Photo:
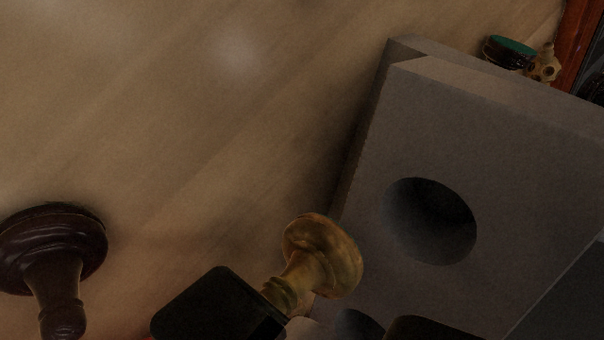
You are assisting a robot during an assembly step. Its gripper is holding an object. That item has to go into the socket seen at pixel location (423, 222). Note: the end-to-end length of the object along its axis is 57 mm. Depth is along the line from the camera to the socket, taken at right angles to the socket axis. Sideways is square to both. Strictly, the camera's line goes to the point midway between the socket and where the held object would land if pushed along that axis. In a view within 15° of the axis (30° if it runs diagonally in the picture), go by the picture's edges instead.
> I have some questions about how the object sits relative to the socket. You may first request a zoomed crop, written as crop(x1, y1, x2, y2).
crop(250, 10, 580, 340)
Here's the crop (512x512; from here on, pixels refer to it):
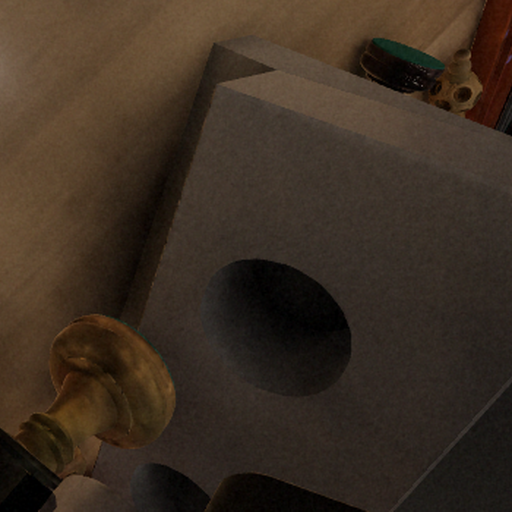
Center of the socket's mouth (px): [268, 329]
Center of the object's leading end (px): [120, 370]
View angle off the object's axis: 51°
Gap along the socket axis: 20.5 mm
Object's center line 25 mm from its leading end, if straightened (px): [52, 431]
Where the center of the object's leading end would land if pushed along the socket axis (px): [163, 332]
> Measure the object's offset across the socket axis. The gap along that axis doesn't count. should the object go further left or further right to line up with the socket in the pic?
further right
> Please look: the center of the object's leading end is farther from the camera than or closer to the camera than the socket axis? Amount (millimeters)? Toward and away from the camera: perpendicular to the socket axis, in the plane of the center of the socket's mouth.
Farther, 23.4 mm
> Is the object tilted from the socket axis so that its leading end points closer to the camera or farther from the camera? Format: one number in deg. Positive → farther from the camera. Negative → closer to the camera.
-3
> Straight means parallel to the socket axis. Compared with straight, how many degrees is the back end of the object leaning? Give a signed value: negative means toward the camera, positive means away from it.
+3°
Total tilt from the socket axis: 3°
